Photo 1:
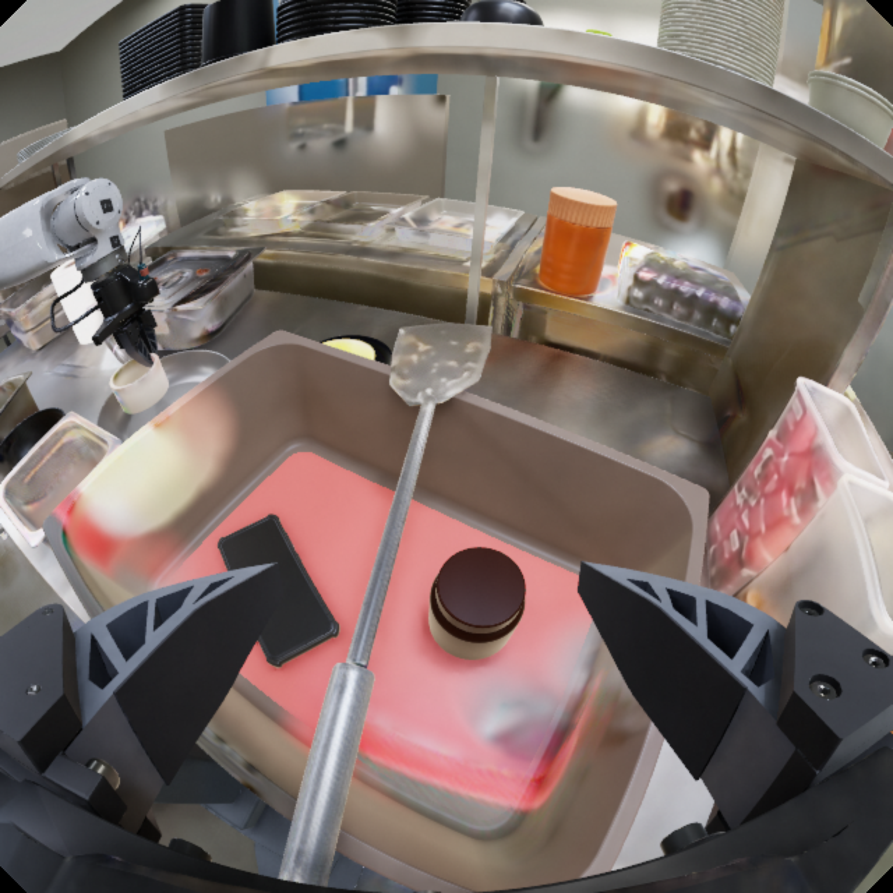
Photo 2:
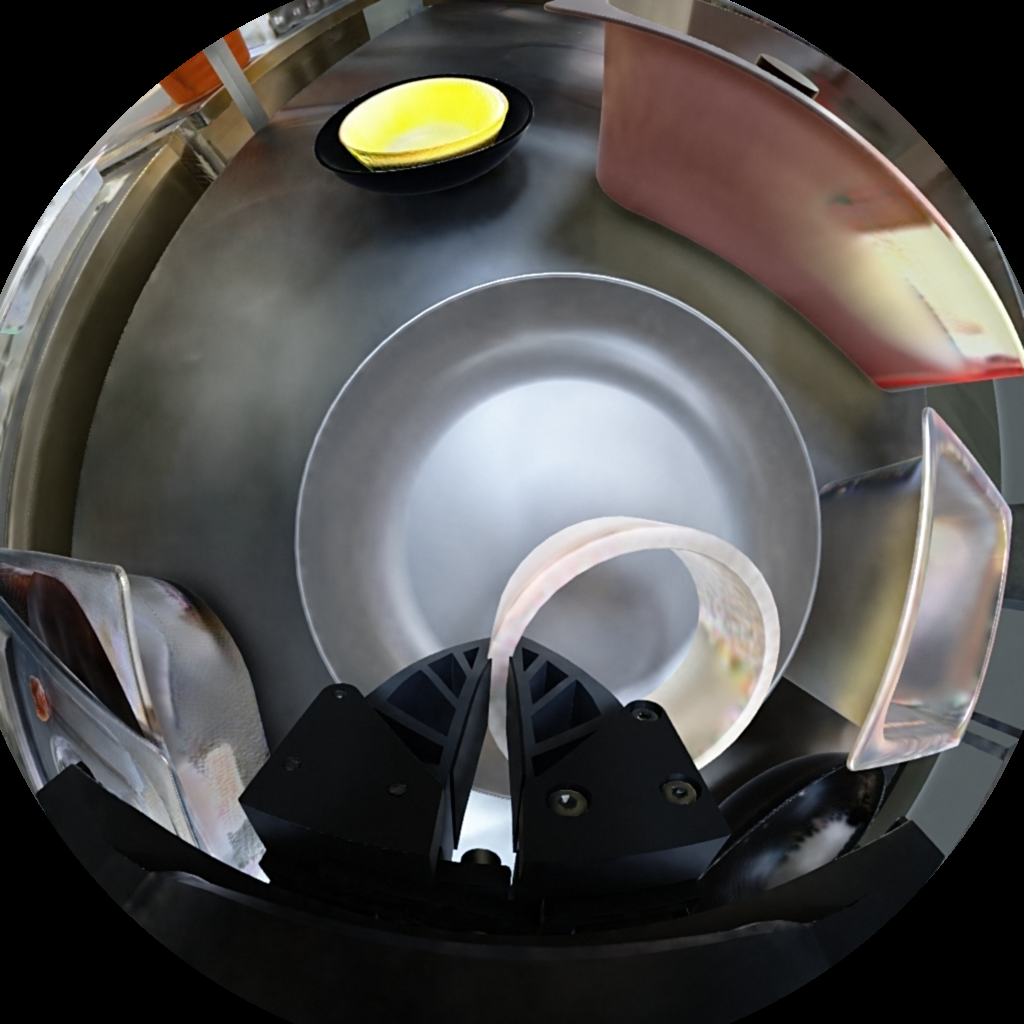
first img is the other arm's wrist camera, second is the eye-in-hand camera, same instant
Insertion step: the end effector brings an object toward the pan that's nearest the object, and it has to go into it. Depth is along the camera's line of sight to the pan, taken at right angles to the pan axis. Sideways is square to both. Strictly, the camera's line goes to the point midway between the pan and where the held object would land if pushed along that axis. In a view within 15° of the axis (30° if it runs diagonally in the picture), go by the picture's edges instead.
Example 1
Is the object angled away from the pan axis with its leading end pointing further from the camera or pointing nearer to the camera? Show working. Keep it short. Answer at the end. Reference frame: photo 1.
If it were straight, the object would be seen about 61° from end-on
It's seen about 64° from end-on
Its back end leans 64 - 61 = 3° further from the camera, so its leading end points nearer to the camera
=> Nearer

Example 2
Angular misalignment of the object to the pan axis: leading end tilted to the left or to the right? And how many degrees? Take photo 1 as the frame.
2° right

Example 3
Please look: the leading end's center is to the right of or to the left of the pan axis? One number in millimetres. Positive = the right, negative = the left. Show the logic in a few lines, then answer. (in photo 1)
Leading end at (145, 395), pan at (162, 395)
Gap along the axis ≈ 5.1 mm
Pushed straight in, it lands at (146, 397)
Its miss has a component of 16.1 px to the left
Scale that way ≈ 0.61 px/mm
Offset = 16.1 / 0.61 = 26.4 mm
=> -26.4

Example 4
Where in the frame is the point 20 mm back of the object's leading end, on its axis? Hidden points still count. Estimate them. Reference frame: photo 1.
(140, 384)

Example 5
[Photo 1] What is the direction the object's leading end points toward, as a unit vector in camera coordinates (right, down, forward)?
[0.01, 0.71, 0.71]

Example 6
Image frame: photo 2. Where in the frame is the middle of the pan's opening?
(591, 549)

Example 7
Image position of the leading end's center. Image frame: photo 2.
(609, 629)

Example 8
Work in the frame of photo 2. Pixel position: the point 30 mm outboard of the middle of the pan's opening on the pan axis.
(611, 555)

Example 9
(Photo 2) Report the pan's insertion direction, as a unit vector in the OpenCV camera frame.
[-0.01, 0.02, 1.00]

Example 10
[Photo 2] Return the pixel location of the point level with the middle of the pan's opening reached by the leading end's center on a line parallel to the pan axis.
(606, 625)
